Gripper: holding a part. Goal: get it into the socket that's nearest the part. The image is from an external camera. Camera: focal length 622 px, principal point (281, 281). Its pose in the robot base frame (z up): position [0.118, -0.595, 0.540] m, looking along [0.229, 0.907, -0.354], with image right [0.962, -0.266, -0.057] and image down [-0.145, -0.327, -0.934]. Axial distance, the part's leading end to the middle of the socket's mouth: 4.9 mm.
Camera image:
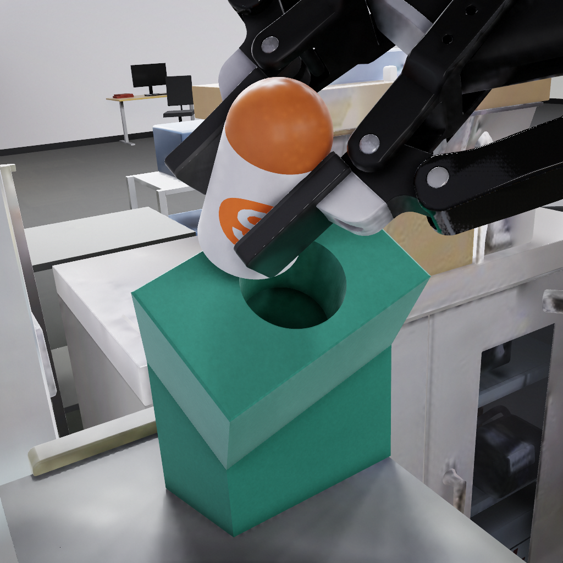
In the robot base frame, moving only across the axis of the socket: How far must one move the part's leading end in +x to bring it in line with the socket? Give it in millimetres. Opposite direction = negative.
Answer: 11.4
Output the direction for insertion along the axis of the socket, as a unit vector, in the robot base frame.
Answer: [0.03, 0.63, -0.77]
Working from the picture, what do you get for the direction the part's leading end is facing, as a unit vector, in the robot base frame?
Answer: [-0.11, 0.60, -0.79]
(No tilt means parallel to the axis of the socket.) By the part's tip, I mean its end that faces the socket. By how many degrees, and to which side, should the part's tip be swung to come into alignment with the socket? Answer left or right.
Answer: 7 degrees, right
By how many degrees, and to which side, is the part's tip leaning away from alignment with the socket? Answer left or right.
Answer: 7 degrees, left
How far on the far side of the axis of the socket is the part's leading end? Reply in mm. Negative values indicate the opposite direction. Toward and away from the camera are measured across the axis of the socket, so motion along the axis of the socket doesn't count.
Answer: 10.9
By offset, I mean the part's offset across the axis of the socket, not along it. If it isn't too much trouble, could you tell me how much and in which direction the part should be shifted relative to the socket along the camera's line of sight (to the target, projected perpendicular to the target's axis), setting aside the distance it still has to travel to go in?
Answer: 10.9 mm toward the camera
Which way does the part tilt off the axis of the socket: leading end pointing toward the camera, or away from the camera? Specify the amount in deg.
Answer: toward, 5°
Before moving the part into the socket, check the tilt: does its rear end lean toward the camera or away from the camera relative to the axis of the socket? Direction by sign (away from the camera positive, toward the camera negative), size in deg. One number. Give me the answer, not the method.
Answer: 5
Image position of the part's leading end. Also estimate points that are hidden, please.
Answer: (249, 237)
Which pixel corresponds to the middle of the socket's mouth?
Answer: (293, 280)
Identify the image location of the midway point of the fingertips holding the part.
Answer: (217, 220)
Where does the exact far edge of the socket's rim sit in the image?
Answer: (298, 236)
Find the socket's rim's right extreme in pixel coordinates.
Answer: (346, 288)
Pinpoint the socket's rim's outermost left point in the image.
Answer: (239, 272)
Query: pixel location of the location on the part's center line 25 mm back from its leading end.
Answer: (264, 185)
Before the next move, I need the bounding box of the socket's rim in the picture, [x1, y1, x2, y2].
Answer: [239, 236, 346, 328]
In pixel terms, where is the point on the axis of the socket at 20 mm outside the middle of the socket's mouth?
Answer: (300, 246)
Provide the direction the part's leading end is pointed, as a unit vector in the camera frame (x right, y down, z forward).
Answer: [-0.22, 0.56, 0.80]
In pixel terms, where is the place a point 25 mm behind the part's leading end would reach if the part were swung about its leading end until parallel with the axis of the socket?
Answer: (253, 189)
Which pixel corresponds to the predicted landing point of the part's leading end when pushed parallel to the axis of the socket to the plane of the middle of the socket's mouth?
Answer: (248, 246)
